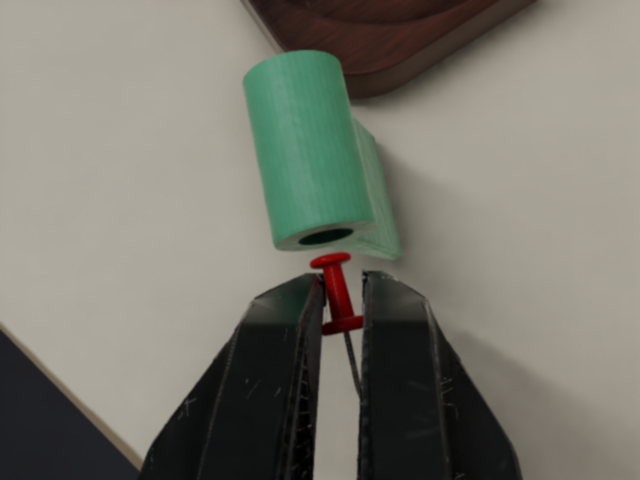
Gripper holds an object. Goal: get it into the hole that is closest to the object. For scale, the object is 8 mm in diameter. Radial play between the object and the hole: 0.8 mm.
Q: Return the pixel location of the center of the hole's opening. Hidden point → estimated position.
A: [326, 237]
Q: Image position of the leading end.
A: [329, 254]
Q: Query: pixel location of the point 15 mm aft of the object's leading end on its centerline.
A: [349, 345]
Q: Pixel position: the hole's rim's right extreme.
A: [353, 231]
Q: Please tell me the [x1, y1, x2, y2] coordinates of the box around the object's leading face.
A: [308, 249, 349, 259]
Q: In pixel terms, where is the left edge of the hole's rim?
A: [298, 242]
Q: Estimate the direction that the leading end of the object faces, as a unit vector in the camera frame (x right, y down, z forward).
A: [-0.21, -0.97, 0.15]
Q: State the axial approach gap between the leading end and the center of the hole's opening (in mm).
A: 3.4
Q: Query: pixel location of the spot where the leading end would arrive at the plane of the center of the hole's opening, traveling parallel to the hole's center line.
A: [324, 234]
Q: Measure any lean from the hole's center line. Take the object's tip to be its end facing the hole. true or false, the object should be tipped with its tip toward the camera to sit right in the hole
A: false
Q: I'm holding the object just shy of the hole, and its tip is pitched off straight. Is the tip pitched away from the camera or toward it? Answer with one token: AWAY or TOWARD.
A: TOWARD
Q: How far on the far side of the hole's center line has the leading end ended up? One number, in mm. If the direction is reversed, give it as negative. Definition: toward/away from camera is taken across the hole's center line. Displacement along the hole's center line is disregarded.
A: -2.3
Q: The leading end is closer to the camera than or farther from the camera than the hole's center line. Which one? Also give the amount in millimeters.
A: 2.3 mm closer
